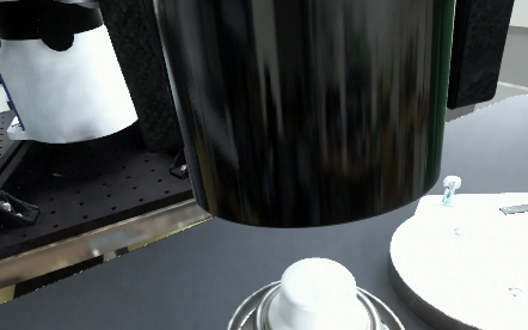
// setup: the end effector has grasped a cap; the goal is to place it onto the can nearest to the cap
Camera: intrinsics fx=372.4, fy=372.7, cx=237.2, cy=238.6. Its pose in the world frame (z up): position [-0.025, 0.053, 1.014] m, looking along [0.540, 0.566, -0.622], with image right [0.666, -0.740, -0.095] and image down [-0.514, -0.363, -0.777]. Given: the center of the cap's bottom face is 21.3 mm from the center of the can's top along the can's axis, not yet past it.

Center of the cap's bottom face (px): (308, 172)
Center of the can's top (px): (317, 280)
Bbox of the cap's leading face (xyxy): [193, 136, 440, 229]
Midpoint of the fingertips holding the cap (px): (304, 130)
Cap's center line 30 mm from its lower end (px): (297, 20)
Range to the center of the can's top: 9.0 cm
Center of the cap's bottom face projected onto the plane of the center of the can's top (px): (306, 244)

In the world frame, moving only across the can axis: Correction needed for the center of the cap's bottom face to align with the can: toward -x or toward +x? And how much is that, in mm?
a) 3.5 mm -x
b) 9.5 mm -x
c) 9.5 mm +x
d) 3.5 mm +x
b

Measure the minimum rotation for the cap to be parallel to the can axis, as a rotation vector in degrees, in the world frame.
[9, -4, 0]

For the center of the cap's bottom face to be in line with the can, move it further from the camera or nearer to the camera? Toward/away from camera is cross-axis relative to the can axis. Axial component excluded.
Nearer

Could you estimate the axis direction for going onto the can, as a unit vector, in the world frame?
[0.00, 0.00, -1.00]

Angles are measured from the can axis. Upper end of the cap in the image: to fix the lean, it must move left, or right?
right

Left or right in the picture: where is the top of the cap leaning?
Left

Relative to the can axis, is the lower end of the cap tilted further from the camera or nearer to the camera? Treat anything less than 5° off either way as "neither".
Nearer

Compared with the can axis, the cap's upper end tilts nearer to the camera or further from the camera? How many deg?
Further, 8°
